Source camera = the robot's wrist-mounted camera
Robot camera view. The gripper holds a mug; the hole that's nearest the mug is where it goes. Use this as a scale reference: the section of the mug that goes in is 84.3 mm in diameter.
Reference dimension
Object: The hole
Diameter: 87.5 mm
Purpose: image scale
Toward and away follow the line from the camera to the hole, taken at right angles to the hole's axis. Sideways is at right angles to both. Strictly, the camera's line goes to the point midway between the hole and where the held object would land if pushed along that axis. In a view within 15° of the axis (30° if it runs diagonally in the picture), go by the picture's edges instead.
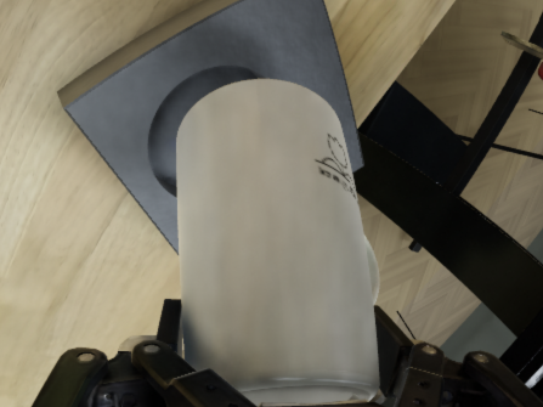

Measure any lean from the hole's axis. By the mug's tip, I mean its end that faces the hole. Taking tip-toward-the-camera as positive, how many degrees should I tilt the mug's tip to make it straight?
4.0 degrees

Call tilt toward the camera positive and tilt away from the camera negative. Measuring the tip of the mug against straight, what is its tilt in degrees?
-4.0°

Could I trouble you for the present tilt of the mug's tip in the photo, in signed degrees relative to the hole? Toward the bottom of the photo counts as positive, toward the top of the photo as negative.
-28.4°

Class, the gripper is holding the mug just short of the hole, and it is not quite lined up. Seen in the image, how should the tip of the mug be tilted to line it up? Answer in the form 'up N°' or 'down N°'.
down 28.4°

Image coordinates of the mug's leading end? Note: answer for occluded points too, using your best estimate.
(259, 145)

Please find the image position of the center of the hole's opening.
(221, 138)

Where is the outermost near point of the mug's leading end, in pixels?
(204, 94)

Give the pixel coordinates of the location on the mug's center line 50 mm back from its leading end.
(269, 224)

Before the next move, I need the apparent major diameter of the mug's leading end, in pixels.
166 px

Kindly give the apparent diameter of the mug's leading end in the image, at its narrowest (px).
120 px

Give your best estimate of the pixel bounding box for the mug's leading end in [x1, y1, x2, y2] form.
[177, 77, 341, 198]

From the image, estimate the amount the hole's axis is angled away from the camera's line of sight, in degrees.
34.8°

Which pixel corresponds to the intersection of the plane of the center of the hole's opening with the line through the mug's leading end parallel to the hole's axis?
(230, 122)

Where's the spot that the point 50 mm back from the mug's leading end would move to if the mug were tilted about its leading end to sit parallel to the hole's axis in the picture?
(317, 194)

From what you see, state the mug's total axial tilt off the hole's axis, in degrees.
28.7°
